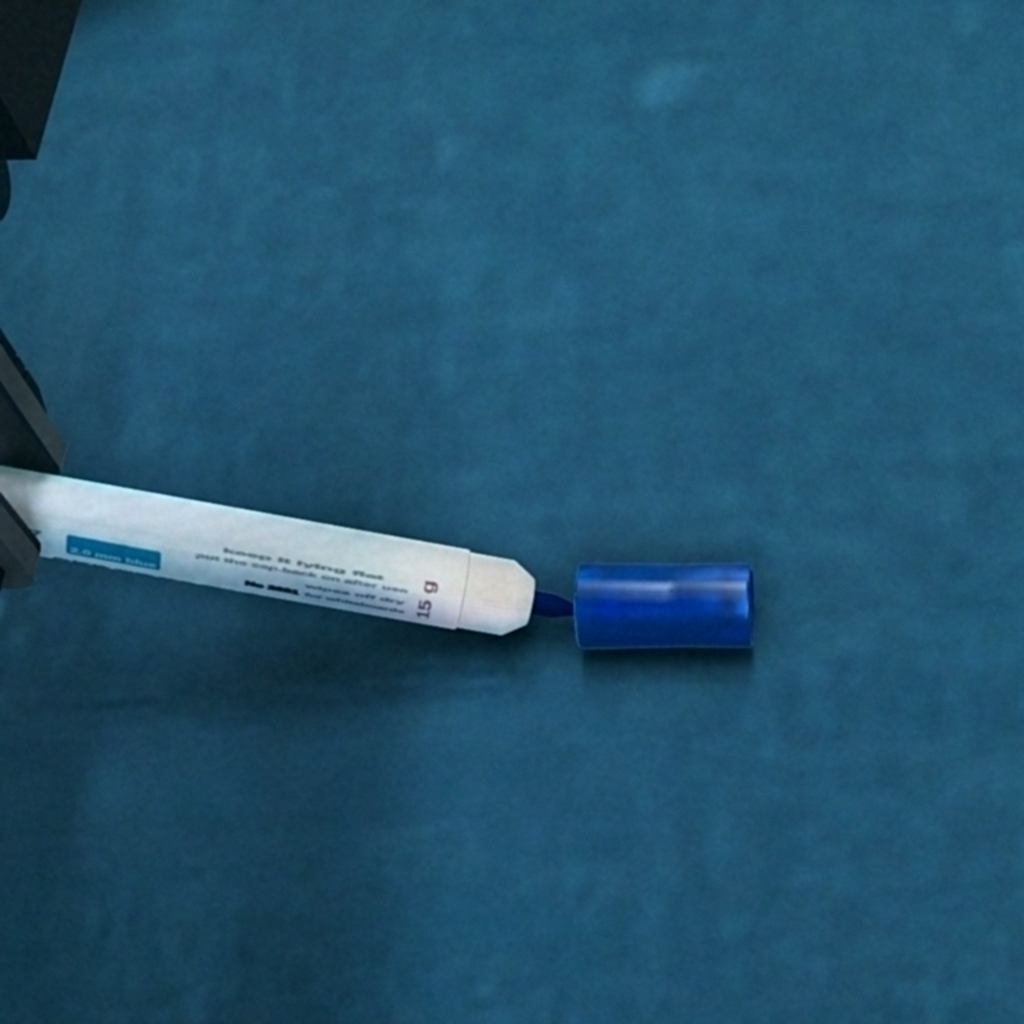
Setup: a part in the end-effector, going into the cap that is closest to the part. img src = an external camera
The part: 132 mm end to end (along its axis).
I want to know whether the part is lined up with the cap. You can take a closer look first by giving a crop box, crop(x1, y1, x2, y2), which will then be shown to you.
crop(410, 480, 630, 700)
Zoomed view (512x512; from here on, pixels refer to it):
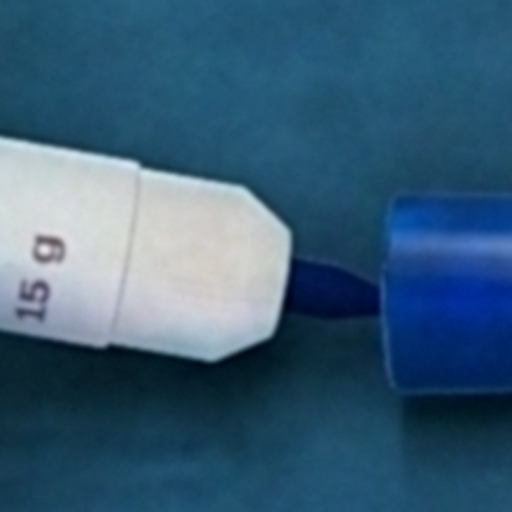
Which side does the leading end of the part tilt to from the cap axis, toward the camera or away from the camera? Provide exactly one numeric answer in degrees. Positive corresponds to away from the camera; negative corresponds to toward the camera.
16
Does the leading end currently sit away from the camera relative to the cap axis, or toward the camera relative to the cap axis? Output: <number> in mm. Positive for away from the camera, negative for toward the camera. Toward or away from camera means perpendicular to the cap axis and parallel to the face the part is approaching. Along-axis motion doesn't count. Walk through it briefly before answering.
Leading end at (384, 302), cap at (396, 293)
Gap along the axis ≈ 0.9 mm
Pushed straight in, it lands at (395, 302)
Its miss has a component of 0.6 px toward the camera
Scale that way ≈ 1.91 px/mm
Offset = 0.6 / 1.91 = 0.3 mm
=> -0.3
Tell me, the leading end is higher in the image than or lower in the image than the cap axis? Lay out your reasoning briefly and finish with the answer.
Leading end at (384, 302), cap at (396, 293)
Gap along the axis ≈ 0.9 mm
Pushed straight in, it lands at (395, 302)
Its miss has a component of 8.9 px down in the image
Scale that way ≈ 13.31 px/mm
Offset = 8.9 / 13.31 = 0.7 mm
=> lower
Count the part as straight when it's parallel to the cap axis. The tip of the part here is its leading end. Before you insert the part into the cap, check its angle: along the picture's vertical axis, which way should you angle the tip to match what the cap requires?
Up
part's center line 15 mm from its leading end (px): (188, 267)
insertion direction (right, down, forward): [0.98, -0.01, -0.18]
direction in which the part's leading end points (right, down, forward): [0.98, 0.18, 0.09]
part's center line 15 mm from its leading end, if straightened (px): (188, 303)
